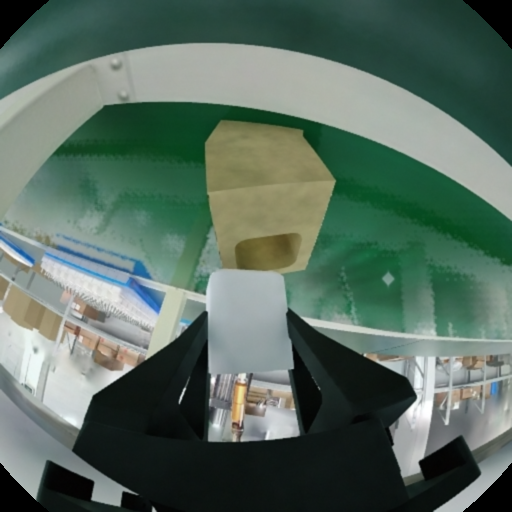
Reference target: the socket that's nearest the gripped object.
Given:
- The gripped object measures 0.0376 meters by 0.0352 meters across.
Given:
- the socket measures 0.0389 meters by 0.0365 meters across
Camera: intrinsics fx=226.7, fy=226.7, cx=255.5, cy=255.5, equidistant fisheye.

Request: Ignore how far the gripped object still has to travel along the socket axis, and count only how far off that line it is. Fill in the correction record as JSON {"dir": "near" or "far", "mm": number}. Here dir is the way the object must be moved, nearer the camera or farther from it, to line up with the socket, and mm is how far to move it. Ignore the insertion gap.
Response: {"dir": "far", "mm": 4.9}
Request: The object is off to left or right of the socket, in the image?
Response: Left
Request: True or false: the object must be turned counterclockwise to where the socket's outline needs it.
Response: True
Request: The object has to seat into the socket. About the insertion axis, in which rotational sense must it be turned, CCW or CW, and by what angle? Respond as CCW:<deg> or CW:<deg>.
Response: CCW:15
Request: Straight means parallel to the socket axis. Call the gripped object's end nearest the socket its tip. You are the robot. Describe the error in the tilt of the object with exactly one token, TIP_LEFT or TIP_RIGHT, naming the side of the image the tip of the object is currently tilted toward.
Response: TIP_RIGHT
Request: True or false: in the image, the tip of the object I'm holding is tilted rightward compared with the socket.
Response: True
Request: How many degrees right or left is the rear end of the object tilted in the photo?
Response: 8° left.
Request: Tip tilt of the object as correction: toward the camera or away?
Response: As correction, the tip should be tilted 5° away from the camera.
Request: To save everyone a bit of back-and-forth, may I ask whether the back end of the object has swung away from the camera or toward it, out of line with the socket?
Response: Away
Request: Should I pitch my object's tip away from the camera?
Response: Yes.
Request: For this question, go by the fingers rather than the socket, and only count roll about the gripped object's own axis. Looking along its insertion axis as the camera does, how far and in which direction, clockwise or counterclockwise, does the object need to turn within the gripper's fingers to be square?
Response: It needs to turn 15° counterclockwise in the fingers.
